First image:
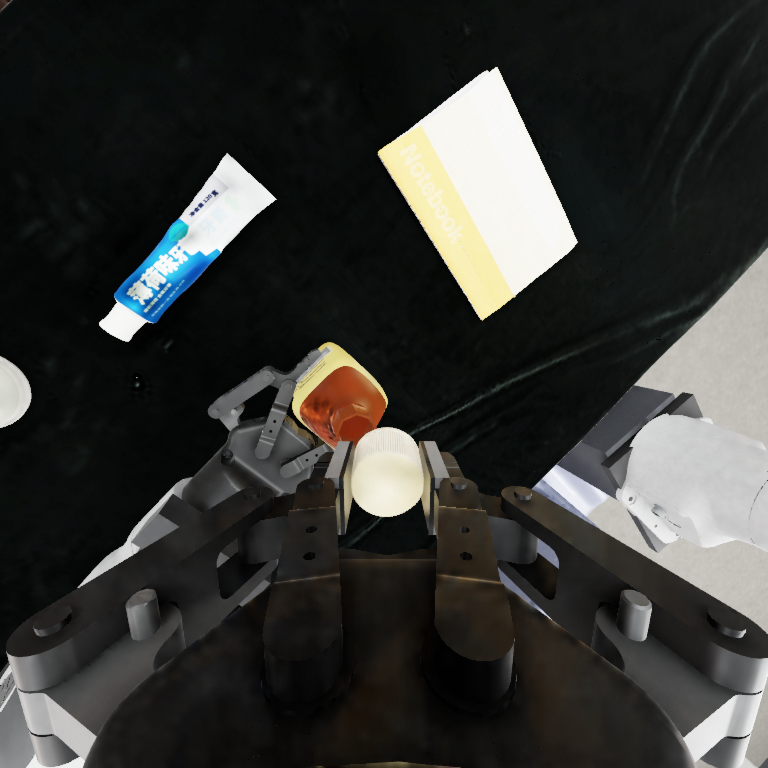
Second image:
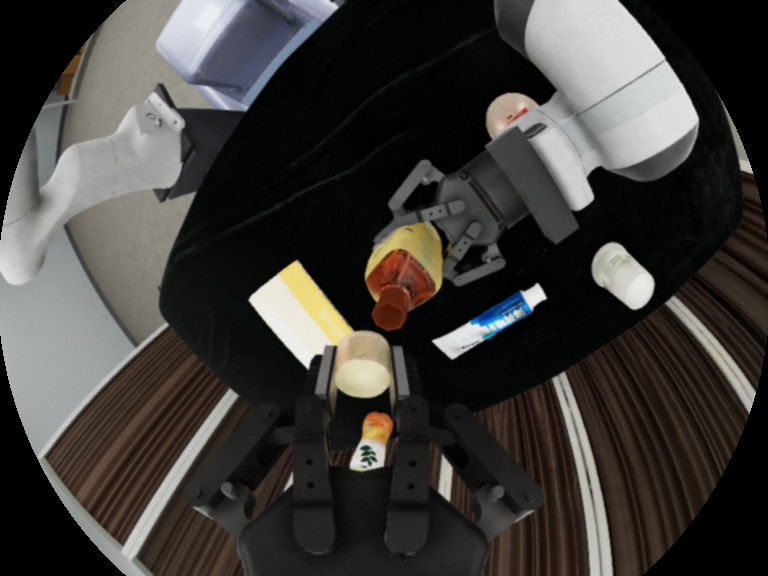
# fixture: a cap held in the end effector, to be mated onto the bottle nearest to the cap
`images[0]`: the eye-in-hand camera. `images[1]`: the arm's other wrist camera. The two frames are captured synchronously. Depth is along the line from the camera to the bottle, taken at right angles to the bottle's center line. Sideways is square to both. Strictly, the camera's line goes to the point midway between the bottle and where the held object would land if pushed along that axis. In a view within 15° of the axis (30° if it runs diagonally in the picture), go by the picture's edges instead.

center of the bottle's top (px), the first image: (357, 433)
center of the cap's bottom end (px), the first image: (387, 457)
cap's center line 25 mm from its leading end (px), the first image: (387, 485)
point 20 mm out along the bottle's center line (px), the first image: (363, 446)
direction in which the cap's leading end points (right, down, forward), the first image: [0.01, -0.25, 0.97]
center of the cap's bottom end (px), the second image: (363, 350)
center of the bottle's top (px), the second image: (388, 316)
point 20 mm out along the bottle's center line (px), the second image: (382, 334)
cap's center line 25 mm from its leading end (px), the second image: (362, 380)
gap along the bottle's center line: 37.1 mm
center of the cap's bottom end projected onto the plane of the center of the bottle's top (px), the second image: (376, 315)
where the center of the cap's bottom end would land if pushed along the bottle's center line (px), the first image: (371, 431)
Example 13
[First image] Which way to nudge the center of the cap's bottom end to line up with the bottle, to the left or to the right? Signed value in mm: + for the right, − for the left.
-7.7
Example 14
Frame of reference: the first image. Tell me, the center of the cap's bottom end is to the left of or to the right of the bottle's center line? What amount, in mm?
right, 7.7 mm
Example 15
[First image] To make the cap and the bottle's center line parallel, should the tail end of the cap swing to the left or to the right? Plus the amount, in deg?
right, 14°
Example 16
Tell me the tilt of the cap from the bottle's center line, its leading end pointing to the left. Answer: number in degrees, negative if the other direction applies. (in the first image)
-14
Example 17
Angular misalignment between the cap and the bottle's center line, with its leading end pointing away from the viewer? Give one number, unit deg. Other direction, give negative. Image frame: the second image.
+6
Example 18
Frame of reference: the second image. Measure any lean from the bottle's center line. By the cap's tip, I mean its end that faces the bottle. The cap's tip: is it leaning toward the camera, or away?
away
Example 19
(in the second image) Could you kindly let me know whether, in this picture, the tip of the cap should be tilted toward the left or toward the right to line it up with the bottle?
The tip should be tilted toward the right.
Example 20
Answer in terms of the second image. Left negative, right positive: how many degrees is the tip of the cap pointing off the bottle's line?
-13°
